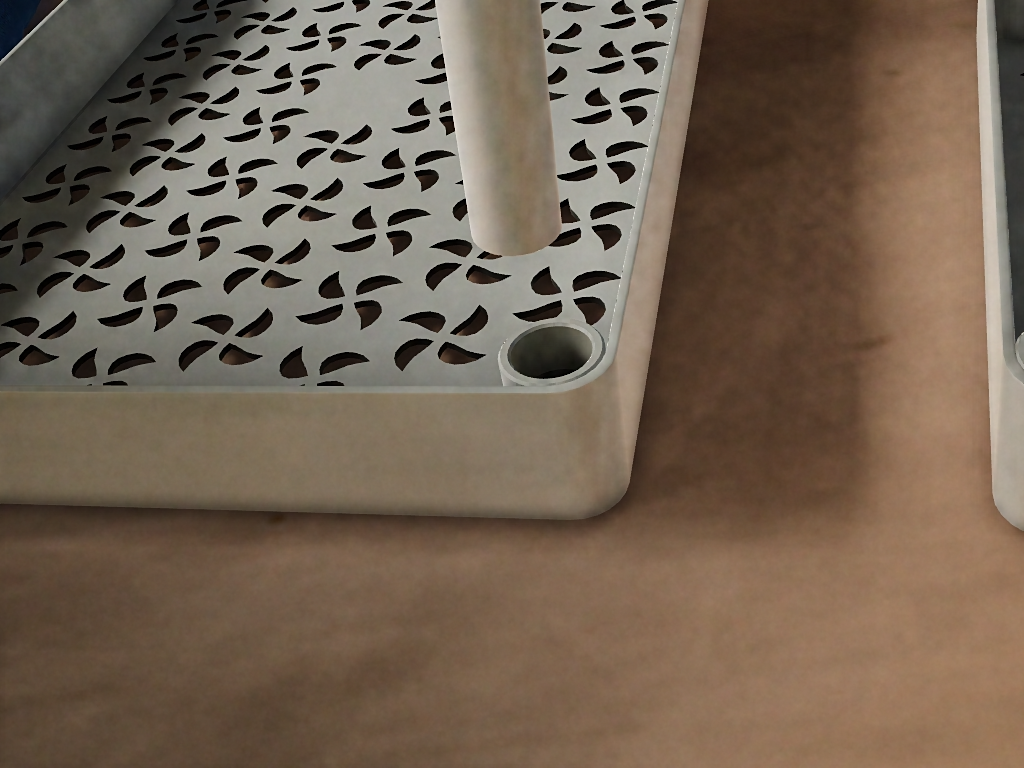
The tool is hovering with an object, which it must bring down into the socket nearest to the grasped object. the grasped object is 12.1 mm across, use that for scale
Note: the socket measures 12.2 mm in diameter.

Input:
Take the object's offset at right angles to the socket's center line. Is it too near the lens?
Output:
Yes
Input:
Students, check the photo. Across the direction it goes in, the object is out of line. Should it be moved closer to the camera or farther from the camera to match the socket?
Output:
Farther
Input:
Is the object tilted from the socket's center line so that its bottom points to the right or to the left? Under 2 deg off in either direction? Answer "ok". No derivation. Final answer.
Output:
Left
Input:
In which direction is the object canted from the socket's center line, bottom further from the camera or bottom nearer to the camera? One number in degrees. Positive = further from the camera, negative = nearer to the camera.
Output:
2
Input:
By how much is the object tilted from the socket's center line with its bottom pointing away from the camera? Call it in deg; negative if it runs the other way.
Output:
2
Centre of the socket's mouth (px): (550,350)
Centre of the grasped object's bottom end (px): (516,230)
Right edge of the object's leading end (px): (561,224)
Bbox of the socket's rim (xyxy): [510, 324, 591, 377]
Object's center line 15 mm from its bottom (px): (504,132)
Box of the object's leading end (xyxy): [471, 205, 561, 257]
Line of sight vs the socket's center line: 52 deg
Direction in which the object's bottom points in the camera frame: [0.11, 0.74, 0.66]
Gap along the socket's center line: 24 mm
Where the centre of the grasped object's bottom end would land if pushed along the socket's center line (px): (543,368)
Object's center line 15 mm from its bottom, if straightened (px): (498,132)
